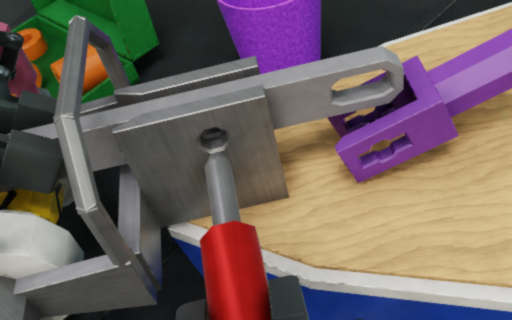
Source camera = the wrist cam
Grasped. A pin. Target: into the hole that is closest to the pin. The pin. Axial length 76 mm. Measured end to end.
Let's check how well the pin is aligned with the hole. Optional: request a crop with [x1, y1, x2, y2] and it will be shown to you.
[140, 110, 280, 250]
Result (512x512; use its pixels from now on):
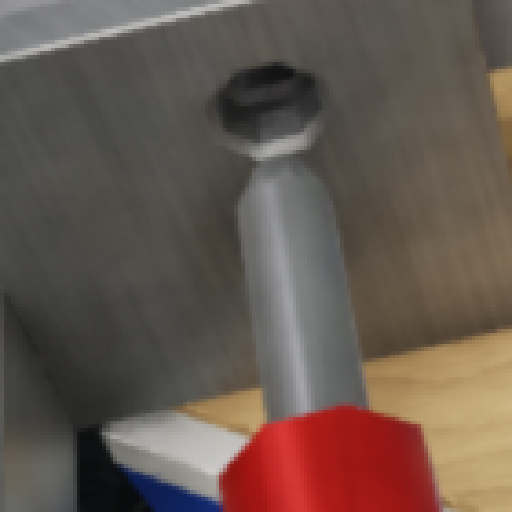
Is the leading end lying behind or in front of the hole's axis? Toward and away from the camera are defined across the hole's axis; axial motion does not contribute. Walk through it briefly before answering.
Leading end at (278, 169), hole at (270, 110)
Gap along the axis ≈ 5.9 mm
Pushed straight in, it lands at (273, 124)
Its miss has a component of 13.8 px away from the viewer
Scale that way ≈ 8.0 px/mm
Offset = 13.8 / 8.0 = 1.7 mm
So: behind
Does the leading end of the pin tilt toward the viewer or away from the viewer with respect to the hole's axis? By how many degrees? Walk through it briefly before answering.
Leading end at (278, 169)
30 mm back along its center line: (322, 437)
If it were straight, that would be at (311, 436)
The difference has a component of 2.3 px away from the viewer
At about 7.77 px/mm, that's 2.3 / 7.77 = 0.3 mm
Its tail end leans asin(0.3 / 30) = 1° that way, so its leading end points toward the viewer
So: toward, 1°
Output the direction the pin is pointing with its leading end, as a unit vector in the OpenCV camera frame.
[-0.16, -0.71, 0.68]
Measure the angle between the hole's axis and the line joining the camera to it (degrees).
44°
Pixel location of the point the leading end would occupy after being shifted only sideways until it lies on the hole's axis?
(275, 156)
